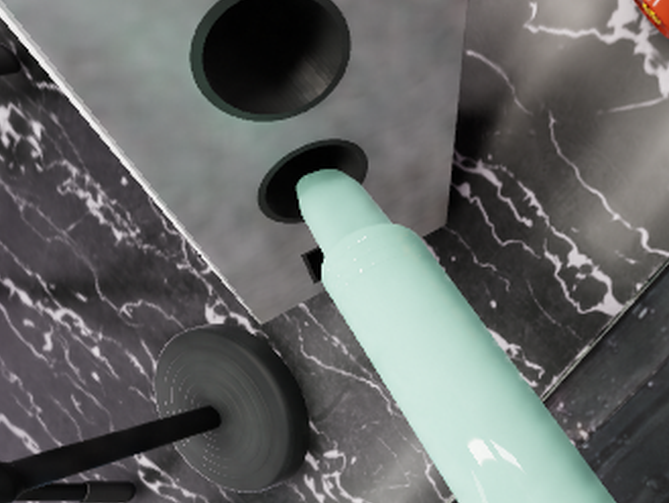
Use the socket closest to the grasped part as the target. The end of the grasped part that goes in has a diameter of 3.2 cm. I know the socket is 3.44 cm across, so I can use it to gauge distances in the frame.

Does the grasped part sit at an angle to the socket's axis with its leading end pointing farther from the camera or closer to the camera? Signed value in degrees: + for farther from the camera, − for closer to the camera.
16
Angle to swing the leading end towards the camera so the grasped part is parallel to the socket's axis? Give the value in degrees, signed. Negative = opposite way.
16
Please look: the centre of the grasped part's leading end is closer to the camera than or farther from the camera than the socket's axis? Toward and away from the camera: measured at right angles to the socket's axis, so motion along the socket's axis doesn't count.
closer
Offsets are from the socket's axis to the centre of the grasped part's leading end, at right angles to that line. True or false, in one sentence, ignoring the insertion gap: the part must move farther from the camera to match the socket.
True, it must move farther from the camera.
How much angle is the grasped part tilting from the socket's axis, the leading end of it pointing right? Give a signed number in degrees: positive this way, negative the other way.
5
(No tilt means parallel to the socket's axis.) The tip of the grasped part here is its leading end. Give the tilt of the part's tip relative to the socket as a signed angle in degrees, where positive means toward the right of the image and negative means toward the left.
+5°
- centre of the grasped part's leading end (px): (322, 186)
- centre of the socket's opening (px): (316, 183)
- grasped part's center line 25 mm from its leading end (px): (358, 239)
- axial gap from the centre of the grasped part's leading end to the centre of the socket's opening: 6 mm
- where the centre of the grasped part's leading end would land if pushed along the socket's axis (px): (310, 172)
